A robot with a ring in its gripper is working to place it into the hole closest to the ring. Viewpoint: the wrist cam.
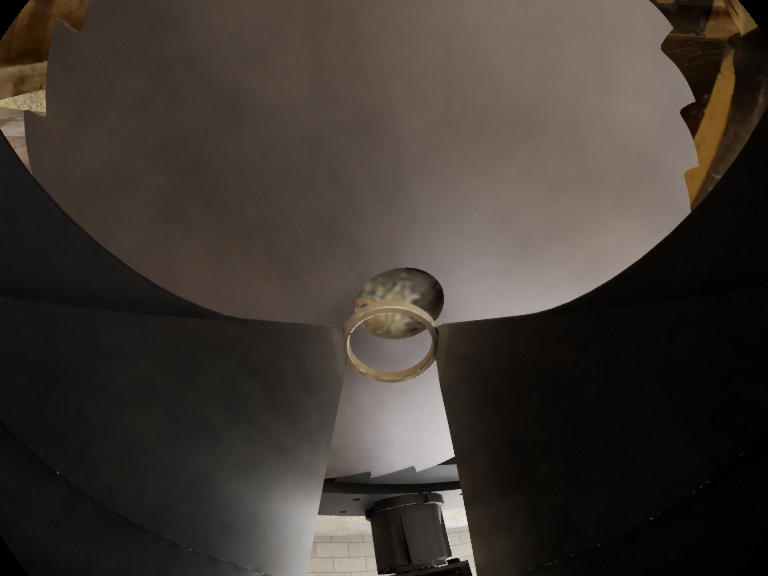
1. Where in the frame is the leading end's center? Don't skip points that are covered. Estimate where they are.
(390,341)
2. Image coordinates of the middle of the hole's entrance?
(400,306)
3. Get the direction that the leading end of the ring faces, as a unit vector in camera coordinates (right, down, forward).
[0.01, -0.49, 0.87]
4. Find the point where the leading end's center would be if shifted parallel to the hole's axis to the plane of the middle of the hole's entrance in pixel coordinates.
(384,315)
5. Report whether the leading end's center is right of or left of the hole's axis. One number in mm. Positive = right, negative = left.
-5.9
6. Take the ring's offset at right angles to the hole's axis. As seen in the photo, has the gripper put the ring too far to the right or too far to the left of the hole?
It has put it too far to the left.
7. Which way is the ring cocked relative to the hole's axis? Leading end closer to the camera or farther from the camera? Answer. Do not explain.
Farther
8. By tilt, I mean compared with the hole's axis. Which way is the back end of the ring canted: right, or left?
It's canted left.
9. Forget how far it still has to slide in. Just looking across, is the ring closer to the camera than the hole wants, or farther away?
farther away
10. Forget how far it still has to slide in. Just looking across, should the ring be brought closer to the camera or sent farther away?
closer
